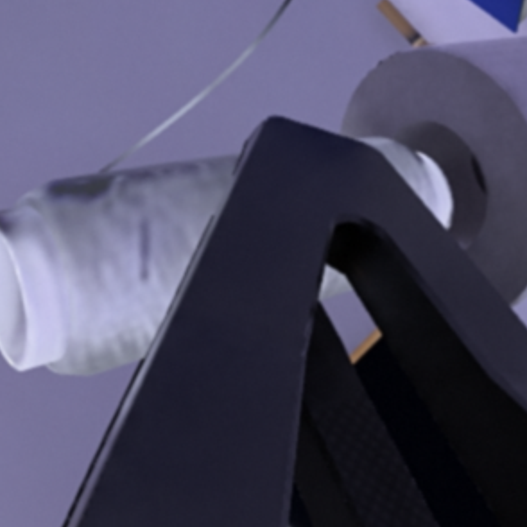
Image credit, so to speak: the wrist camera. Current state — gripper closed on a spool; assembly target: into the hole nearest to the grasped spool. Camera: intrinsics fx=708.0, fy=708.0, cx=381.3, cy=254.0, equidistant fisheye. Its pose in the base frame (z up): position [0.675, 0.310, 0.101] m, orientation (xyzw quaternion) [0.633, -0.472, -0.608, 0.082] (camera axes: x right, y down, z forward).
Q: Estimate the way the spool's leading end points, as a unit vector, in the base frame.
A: [-0.64, -0.01, -0.77]

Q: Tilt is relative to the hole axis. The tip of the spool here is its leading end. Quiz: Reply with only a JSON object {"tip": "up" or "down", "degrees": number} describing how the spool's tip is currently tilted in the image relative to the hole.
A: {"tip": "down", "degrees": 4.4}

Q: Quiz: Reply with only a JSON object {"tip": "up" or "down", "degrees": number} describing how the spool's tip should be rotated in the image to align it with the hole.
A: {"tip": "up", "degrees": 4.4}

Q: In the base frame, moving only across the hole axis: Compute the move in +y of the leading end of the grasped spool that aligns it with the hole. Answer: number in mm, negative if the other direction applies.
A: 0.7

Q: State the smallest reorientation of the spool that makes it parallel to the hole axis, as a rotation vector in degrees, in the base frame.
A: [-1, -7, 1]

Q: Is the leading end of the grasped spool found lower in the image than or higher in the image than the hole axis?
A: Lower

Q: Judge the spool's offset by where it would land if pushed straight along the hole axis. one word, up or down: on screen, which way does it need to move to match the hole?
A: up

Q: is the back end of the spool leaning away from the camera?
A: no

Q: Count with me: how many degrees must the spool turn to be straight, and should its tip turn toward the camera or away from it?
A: 5.9 degrees, toward the camera.

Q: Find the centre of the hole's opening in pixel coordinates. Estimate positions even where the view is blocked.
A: [431, 189]

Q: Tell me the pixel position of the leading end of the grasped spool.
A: [411, 201]

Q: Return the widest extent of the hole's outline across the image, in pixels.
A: 138

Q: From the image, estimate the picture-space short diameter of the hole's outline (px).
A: 100

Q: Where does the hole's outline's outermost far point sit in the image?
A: [386, 204]

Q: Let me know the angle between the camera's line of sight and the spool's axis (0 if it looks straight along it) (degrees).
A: 39.9

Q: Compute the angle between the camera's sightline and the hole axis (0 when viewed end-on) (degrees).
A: 43.7

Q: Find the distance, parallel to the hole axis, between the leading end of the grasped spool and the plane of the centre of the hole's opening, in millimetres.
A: 4.8 mm

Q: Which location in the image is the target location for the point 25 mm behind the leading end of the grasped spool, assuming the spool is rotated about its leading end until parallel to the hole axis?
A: [266, 251]

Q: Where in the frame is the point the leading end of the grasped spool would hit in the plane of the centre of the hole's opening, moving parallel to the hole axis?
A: [433, 193]
